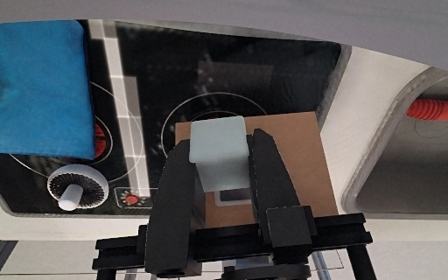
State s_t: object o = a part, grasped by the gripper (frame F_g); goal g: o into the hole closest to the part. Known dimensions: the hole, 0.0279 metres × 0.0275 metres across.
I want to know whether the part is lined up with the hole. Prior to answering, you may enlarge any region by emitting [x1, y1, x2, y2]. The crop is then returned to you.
[160, 110, 310, 260]
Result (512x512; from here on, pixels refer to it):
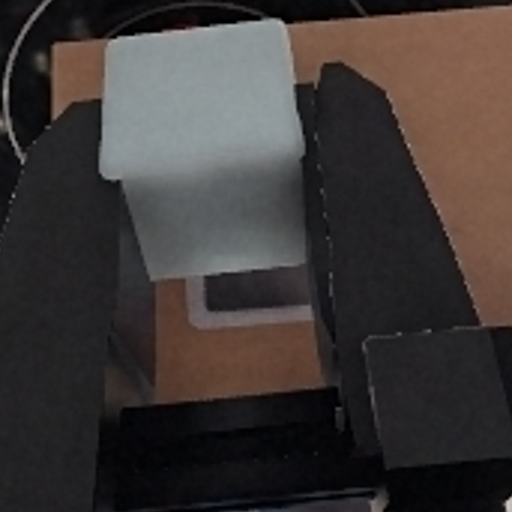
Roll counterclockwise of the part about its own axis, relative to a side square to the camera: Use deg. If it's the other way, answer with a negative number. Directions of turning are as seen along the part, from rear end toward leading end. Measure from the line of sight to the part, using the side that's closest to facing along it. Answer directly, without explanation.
-6
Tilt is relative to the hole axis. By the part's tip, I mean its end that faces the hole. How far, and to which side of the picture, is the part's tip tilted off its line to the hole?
5° to the right
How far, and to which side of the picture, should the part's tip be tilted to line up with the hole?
5° to the left
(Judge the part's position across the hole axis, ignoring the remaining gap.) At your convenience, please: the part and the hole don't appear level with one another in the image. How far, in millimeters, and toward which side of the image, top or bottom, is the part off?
Toward the bottom, 4 mm
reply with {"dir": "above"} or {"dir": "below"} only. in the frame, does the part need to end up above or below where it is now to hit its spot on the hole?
{"dir": "above"}
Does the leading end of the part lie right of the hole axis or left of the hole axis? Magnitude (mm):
left, 9 mm
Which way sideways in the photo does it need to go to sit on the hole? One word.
right
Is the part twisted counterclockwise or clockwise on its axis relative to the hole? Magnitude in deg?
0°
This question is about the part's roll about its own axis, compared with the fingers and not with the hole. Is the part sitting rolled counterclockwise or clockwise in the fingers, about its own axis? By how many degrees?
0°
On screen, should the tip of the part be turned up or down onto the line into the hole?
up
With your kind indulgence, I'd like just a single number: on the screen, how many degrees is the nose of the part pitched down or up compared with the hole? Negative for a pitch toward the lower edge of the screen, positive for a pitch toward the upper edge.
-21°
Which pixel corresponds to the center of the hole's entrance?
[278, 226]
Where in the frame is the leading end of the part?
[219, 206]
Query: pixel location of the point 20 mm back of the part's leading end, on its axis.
[201, 110]
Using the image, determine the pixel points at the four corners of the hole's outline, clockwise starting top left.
[192, 156], [349, 144], [371, 300], [203, 313]
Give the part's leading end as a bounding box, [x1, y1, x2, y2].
[134, 134, 314, 287]
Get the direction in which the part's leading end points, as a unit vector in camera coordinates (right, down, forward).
[0.12, 0.69, 0.72]
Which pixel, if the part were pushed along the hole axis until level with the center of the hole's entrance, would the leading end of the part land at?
[225, 251]
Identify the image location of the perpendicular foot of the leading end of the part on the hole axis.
[283, 176]
